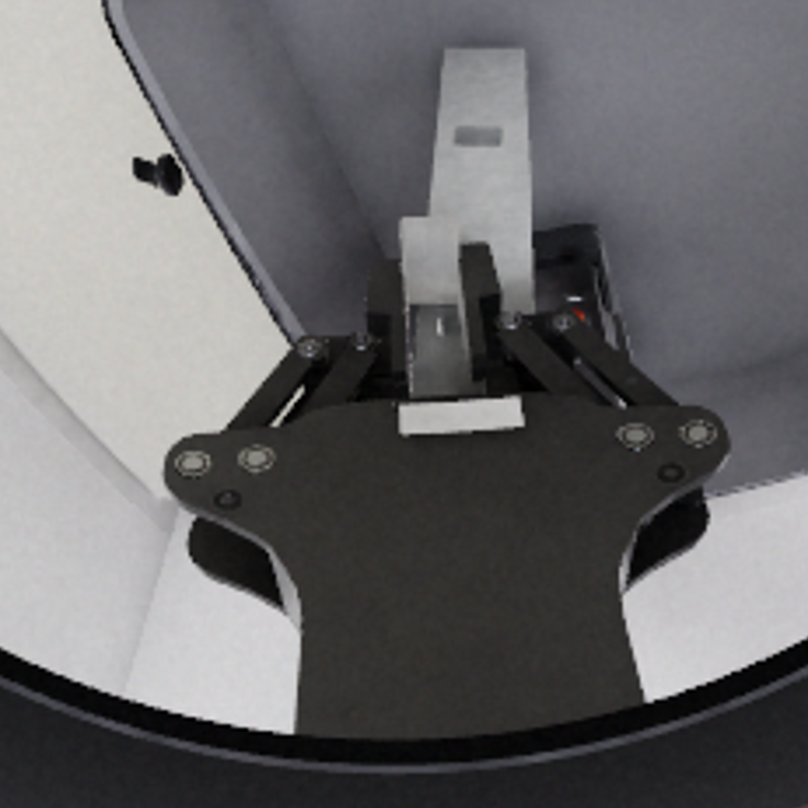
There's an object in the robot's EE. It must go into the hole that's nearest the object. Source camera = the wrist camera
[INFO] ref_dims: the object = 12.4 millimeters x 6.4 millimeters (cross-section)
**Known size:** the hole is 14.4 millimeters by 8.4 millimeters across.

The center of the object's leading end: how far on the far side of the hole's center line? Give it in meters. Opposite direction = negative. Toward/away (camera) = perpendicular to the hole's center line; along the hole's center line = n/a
0.002
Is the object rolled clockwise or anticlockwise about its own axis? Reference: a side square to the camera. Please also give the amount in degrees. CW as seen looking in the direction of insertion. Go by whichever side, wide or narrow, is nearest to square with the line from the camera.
clockwise, 4°
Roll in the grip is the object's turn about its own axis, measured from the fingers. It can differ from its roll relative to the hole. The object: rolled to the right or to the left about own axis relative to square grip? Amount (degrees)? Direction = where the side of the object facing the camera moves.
left, 5°
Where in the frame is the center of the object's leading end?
(433, 312)
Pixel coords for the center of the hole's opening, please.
(469, 321)
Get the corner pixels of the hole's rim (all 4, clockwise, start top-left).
(440, 306), (500, 307), (500, 335), (438, 333)
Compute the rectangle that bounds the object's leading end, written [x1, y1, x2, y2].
[405, 302, 459, 323]
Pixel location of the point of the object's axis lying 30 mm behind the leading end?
(429, 232)
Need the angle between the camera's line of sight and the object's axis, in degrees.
37°
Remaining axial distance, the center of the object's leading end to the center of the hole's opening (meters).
0.002 m
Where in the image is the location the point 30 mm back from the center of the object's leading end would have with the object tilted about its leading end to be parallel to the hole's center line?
(429, 232)
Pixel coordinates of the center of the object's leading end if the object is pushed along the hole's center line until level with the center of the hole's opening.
(433, 316)
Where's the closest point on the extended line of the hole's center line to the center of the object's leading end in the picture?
(469, 316)
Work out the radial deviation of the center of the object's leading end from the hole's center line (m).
0.009 m
